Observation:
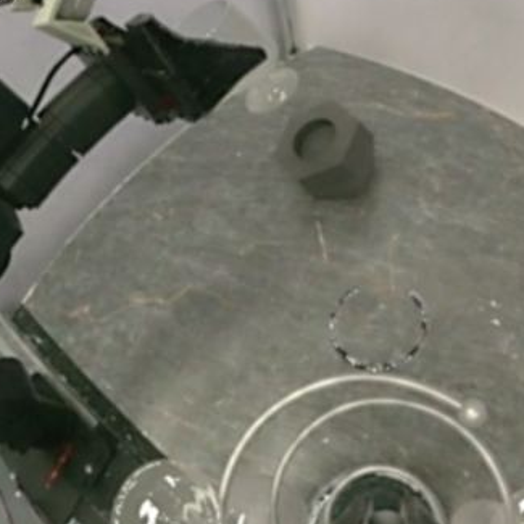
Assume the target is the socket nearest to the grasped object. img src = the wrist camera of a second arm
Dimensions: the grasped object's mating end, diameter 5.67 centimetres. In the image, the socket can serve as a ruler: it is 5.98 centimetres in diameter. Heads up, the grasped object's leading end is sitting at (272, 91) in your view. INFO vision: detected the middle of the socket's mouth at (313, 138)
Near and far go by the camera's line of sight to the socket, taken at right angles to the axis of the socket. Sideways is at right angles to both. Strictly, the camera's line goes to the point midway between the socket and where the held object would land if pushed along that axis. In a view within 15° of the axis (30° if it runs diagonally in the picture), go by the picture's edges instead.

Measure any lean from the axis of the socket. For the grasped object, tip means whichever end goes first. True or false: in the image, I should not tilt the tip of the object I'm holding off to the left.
True
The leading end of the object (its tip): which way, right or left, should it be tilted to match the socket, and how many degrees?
Right, 5°
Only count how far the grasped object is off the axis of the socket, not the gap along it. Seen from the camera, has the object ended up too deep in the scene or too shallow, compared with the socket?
Too shallow
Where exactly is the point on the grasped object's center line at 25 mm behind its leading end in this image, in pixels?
(257, 78)
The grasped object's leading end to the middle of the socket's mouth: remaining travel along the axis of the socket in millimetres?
Hard to tell from this far: probably 94 to 152 mm. A closer look would help.
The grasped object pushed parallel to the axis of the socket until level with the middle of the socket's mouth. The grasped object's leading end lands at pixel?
(336, 139)
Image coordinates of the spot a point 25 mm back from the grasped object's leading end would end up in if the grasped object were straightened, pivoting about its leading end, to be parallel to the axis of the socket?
(256, 80)
